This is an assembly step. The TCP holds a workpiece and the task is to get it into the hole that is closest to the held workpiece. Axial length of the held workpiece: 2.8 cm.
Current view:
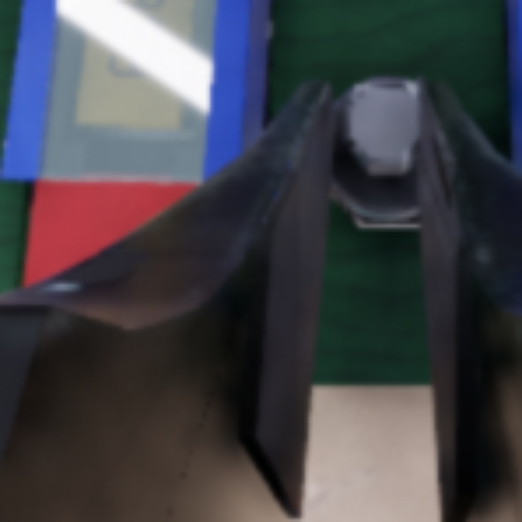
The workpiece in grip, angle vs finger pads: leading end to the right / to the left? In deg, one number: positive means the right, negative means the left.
0
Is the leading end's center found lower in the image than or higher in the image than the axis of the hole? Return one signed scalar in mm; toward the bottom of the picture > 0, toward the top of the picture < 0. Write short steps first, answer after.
Leading end at (389, 155), hole at (389, 154)
Gap along the axis ≈ 3.7 mm
Pushed straight in, it lands at (390, 155)
Its miss has a component of 0.2 px toward the bottom of the picture
Scale that way ≈ 4.96 px/mm
Offset = 0.2 / 4.96 = 0.0 mm
So: 0.0
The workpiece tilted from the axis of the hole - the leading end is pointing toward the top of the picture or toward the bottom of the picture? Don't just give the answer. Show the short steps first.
Leading end at (389, 155)
20 mm back along its center line: (386, 132)
If it were straight, that would be at (386, 155)
The difference has a component of 22.9 px toward the top of the picture
At about 5.72 px/mm, that's 22.9 / 5.72 = 4.0 mm
Its rear end leans asin(4.0 / 20) = 12° that way, so its leading end points toward the bottom of the picture
So: down
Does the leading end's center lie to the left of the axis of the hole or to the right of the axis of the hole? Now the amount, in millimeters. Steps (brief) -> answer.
Leading end at (389, 155), hole at (389, 154)
Gap along the axis ≈ 3.7 mm
Pushed straight in, it lands at (390, 155)
Its miss has a component of 1.2 px to the right
Scale that way ≈ 4.82 px/mm
Offset = 1.2 / 4.82 = 0.2 mm
So: right, 0.2 mm
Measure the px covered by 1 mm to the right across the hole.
4.8
